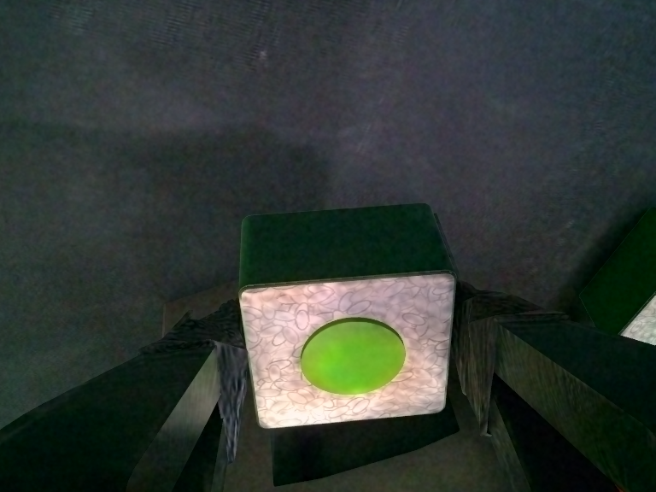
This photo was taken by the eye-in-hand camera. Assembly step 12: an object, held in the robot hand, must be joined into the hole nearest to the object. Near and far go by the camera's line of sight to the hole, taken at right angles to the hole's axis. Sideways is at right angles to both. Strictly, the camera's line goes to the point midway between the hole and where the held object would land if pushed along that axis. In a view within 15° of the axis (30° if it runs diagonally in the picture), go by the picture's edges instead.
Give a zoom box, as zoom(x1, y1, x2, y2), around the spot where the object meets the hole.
zoom(150, 152, 490, 492)
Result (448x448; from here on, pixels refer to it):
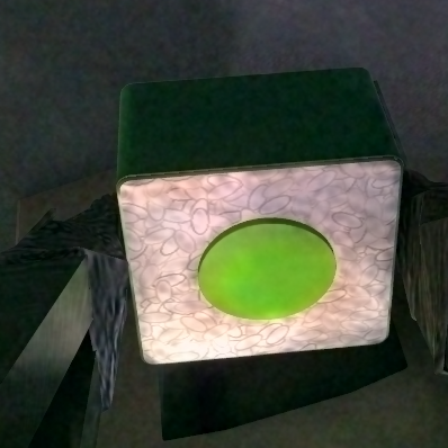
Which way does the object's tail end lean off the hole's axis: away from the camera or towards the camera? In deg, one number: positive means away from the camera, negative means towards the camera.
0
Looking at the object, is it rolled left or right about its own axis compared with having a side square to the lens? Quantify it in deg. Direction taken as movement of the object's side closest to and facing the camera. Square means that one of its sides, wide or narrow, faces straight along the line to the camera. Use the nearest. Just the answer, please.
4 degrees right
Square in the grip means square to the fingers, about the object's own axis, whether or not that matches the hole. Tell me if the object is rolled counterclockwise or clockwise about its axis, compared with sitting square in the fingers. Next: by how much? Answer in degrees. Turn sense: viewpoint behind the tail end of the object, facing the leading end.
1 degree counterclockwise
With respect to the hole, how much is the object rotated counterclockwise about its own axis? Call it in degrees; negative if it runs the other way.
-2
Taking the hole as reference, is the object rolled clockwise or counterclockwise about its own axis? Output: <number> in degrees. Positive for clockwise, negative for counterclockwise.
2
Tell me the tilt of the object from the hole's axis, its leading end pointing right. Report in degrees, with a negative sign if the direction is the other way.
-17
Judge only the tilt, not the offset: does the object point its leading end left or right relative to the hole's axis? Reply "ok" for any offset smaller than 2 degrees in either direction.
left
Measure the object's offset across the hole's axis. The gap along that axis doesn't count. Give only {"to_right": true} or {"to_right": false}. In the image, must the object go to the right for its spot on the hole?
{"to_right": false}
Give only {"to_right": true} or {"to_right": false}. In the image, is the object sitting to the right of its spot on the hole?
{"to_right": true}
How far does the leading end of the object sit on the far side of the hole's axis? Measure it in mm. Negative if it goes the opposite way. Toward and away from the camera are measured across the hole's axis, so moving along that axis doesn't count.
1
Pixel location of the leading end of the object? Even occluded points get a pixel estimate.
(258, 302)
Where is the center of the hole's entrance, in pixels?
(271, 343)
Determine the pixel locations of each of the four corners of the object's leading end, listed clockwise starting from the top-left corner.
(141, 264), (361, 245), (387, 344), (142, 367)
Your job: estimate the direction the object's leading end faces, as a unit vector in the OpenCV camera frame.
[0.04, 0.79, 0.61]
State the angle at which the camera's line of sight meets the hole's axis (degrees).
36
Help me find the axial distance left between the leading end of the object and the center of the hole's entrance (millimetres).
9
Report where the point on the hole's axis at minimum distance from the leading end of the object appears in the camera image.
(254, 311)
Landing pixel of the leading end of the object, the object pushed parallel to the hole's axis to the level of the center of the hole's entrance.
(275, 334)
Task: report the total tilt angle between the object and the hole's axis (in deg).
17
